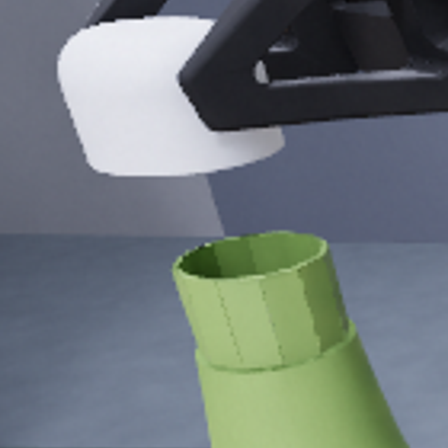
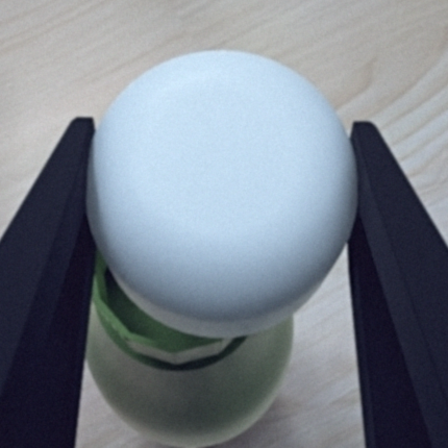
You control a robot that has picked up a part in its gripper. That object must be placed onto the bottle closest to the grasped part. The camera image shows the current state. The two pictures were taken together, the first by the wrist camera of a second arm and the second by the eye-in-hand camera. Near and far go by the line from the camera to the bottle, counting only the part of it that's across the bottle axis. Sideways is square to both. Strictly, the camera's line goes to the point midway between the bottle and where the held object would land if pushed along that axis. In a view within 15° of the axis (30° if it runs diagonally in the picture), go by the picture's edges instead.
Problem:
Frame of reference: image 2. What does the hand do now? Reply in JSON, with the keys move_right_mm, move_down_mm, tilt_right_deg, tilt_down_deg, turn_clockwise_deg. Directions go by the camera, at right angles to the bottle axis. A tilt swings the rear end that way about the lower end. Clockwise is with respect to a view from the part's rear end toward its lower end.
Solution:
{"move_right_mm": -8.3, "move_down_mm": 2.7, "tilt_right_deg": 0, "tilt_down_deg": 0, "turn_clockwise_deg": 0}
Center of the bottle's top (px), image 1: (252, 255)
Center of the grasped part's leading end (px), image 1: (190, 152)
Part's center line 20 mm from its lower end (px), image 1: (164, 70)
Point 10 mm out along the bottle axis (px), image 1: (241, 219)
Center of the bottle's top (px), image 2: (176, 256)
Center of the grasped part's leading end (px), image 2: (219, 210)
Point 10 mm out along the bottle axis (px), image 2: (175, 246)
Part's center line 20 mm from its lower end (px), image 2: (222, 179)
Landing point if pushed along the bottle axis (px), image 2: (217, 243)
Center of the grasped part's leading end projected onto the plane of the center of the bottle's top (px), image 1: (222, 253)
